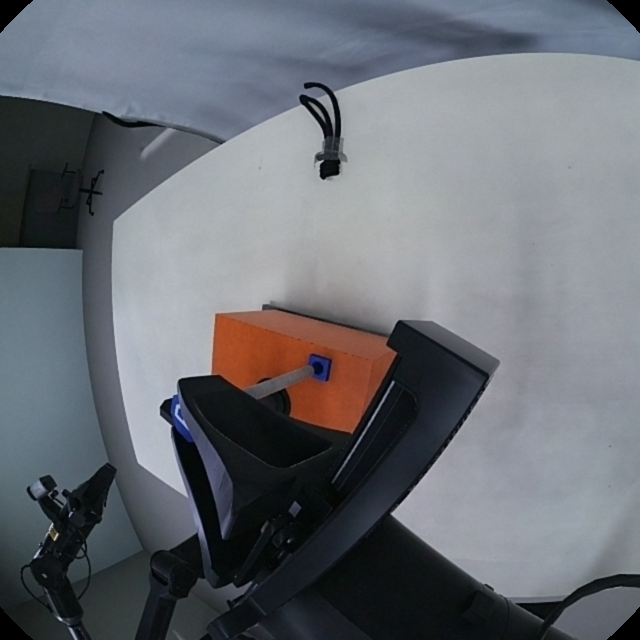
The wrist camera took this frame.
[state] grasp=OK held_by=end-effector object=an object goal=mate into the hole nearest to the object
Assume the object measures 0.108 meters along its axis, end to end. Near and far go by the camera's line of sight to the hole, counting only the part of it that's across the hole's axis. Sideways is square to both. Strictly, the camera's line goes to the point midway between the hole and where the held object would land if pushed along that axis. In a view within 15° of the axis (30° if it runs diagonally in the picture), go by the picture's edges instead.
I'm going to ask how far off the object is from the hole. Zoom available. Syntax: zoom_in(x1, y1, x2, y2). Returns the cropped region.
zoom_in(250, 310, 350, 410)
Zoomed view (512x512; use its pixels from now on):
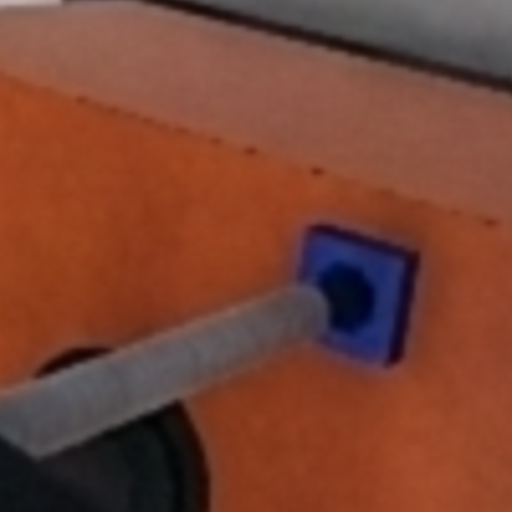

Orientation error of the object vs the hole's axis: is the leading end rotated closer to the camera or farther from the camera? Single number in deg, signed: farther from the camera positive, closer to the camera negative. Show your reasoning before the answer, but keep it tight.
If it were straight, the object would be seen about 34° from end-on
It's seen about 33° from end-on
Its back end leans 34 - 33 = 1° closer to the camera, so its leading end points farther from the camera
Final answer: 1

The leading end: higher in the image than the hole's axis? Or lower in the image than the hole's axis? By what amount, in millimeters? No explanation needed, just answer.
0.3 mm higher
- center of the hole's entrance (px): (345, 298)
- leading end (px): (316, 307)
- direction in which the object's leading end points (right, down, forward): [0.49, -0.07, 0.87]
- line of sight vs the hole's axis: 33°
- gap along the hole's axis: 10.5 mm
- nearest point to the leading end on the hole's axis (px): (306, 313)
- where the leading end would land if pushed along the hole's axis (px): (354, 292)
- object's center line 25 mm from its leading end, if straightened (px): (211, 348)
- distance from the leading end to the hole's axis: 1.9 mm
